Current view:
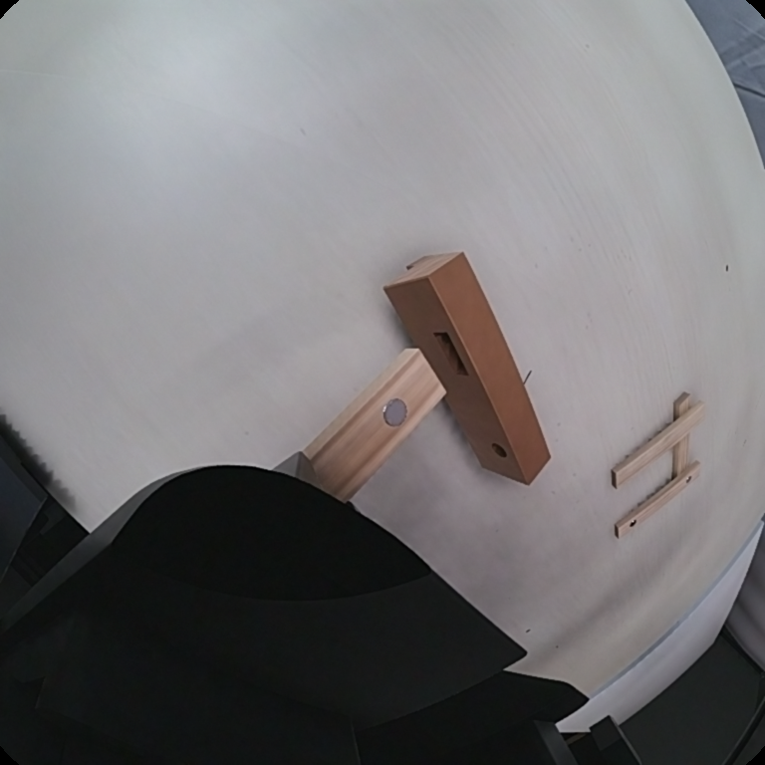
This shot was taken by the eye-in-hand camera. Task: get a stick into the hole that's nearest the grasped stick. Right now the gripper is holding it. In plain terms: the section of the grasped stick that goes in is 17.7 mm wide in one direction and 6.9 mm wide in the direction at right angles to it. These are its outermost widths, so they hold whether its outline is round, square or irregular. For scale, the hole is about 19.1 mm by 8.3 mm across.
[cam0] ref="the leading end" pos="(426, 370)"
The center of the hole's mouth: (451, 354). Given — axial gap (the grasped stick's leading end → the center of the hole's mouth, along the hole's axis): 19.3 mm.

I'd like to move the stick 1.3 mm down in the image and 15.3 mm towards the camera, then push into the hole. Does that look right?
No. That move goes the wrong way. Tilt the stick's back end 5 deg up in the image, pivoting on its leading end. Move the stick 1.3 mm down in the image and 15.3 mm away from the camera. Then guide it straight in.
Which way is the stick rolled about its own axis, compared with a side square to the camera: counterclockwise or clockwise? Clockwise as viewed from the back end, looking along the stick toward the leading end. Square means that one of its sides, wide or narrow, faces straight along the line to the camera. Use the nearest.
clockwise
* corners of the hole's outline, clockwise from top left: (433, 332), (447, 332), (469, 375), (455, 374)
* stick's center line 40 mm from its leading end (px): (336, 466)
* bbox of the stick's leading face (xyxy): [405, 347, 447, 392]
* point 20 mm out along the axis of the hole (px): (413, 387)
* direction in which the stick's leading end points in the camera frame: [0.66, -0.66, 0.36]
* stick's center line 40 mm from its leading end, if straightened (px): (326, 456)
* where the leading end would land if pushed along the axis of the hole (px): (466, 336)
